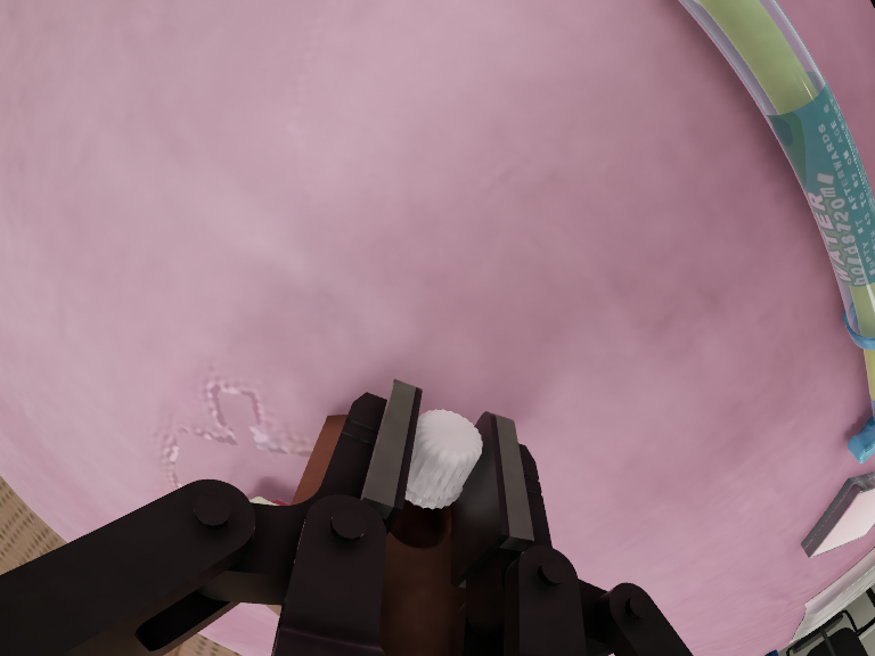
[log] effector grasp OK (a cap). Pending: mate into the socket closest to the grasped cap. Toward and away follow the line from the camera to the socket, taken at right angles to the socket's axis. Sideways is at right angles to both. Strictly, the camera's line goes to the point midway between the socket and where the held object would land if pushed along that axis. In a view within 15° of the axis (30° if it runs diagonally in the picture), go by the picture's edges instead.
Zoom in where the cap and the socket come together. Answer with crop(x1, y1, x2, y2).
crop(290, 380, 510, 600)
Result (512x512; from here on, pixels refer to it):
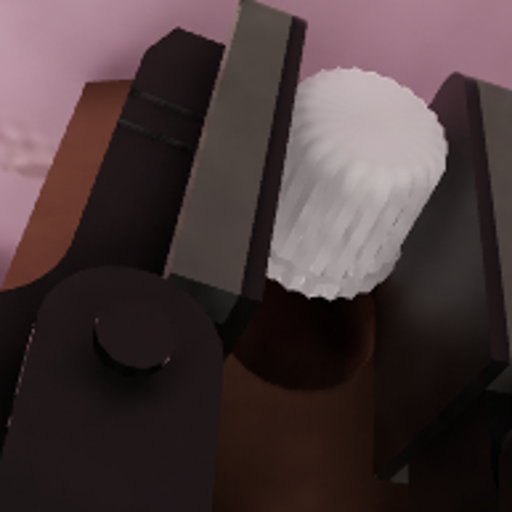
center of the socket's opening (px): [298, 312]
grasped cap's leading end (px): [314, 231]
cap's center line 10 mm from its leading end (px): [348, 168]
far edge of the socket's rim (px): [338, 255]
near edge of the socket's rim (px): [253, 374]
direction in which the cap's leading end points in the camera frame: [-0.34, 0.83, 0.44]
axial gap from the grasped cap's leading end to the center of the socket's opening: 9.0 mm
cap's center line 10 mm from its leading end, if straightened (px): [348, 182]
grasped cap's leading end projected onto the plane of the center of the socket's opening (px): [289, 269]

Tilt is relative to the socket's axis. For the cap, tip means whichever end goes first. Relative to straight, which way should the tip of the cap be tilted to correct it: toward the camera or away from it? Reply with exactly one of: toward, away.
away

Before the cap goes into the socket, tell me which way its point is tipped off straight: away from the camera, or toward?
Toward

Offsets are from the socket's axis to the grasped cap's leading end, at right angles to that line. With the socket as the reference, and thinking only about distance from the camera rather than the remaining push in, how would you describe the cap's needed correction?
Closer to the camera

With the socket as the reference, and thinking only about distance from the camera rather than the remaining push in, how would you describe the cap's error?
Further from the camera than the target

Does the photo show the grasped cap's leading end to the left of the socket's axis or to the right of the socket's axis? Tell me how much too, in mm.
3.5 mm left

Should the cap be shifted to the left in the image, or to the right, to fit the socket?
It should be shifted to the right.
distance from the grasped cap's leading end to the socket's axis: 5.3 mm
